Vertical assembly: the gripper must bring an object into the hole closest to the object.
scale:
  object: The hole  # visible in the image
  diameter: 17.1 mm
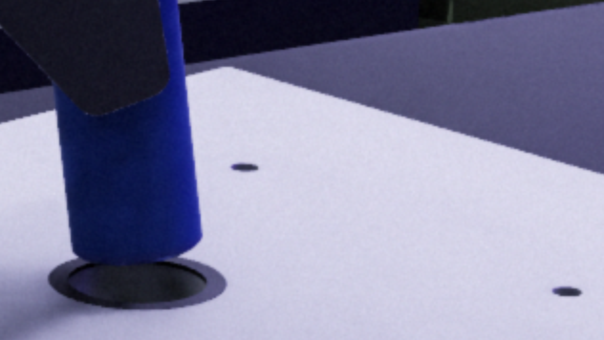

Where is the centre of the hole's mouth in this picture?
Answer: [137, 280]
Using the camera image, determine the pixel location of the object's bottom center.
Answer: [137, 246]
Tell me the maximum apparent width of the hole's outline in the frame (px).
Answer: 139
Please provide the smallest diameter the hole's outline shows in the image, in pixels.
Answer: 45
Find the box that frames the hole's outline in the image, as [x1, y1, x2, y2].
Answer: [68, 258, 206, 303]
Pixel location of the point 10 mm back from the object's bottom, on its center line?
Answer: [128, 168]
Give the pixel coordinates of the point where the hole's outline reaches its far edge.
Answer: [138, 258]
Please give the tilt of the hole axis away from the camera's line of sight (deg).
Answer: 71
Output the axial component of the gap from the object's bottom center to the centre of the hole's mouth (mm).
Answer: 4.5
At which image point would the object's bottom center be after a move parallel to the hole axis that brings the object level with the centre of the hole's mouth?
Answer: [136, 280]
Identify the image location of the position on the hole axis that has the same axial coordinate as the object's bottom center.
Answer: [138, 245]
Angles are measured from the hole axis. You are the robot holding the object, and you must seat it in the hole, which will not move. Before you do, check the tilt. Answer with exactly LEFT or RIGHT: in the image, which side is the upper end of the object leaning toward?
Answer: LEFT
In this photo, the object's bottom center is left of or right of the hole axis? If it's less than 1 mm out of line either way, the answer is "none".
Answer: none
